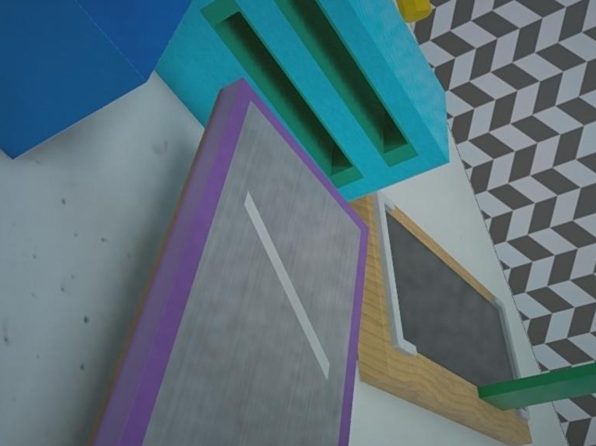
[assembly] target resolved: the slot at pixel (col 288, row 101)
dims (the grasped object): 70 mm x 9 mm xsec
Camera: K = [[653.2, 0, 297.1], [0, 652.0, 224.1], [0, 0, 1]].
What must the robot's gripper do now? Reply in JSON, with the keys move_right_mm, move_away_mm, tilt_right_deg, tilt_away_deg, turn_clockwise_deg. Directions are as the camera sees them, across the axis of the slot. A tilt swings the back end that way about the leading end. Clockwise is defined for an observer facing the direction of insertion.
{"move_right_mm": -8.2, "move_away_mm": 0.1, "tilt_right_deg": 0, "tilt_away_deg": -3, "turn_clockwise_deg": 1}
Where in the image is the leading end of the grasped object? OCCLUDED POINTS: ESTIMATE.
(300, 164)
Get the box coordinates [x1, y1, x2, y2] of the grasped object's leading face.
[219, 76, 369, 235]
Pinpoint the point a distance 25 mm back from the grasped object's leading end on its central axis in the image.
(288, 222)
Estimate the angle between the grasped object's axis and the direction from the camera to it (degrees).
43
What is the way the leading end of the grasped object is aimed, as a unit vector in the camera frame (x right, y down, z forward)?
[0.14, -0.73, 0.67]
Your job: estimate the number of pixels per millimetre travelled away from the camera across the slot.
2.4
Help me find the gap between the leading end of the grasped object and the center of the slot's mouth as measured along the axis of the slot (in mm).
32.3
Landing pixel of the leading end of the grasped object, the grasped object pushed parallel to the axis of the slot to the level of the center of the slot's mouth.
(311, 106)
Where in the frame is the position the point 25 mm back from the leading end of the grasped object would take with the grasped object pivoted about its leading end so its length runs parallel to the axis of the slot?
(290, 219)
